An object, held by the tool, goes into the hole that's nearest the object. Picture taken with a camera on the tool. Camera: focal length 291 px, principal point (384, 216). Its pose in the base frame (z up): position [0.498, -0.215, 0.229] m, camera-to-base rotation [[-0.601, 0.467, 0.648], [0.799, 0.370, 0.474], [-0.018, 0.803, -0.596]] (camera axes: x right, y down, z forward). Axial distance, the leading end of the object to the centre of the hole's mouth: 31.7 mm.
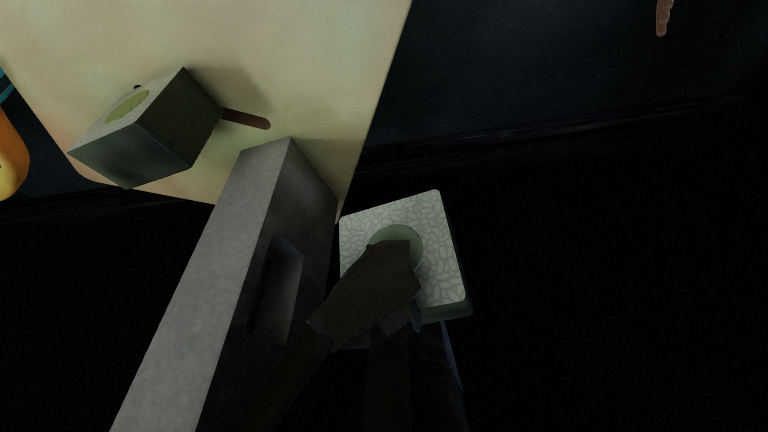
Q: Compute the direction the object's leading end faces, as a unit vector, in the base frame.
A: [0.84, -0.53, 0.09]
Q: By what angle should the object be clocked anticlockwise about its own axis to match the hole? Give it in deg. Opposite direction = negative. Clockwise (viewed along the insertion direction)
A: -7
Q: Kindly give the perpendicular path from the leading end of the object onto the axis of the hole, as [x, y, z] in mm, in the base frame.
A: [0.4, 0.5, 0.0]
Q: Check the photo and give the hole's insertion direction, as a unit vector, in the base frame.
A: [0.83, -0.55, 0.00]
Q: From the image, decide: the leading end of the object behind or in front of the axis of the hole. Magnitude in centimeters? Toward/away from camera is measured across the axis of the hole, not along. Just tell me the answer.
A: 0.06 cm in front
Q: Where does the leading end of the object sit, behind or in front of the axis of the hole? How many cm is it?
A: 0.06 cm in front
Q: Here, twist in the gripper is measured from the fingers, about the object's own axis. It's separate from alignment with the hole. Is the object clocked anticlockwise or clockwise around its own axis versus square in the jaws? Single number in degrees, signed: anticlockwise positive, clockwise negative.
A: 2
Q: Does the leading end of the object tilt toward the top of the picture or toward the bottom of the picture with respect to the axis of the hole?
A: Down
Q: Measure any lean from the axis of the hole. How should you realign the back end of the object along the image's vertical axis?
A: Tilt it down
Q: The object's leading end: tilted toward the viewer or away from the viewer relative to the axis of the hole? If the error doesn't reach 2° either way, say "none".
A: none
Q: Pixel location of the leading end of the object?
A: (353, 275)
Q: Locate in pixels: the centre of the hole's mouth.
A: (279, 286)
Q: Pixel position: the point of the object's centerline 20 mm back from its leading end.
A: (406, 262)
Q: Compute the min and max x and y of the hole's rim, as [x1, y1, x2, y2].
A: [243, 229, 304, 346]
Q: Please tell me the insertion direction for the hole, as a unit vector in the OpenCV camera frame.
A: [-0.94, 0.18, 0.28]
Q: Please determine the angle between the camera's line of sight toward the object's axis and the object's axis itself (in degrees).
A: 67
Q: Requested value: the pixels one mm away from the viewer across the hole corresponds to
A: 1.7
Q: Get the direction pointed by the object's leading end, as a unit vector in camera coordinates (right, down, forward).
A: [-0.93, 0.27, 0.24]
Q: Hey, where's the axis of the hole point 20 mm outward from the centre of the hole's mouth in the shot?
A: (325, 280)
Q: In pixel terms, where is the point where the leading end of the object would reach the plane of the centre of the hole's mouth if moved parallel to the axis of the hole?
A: (278, 285)
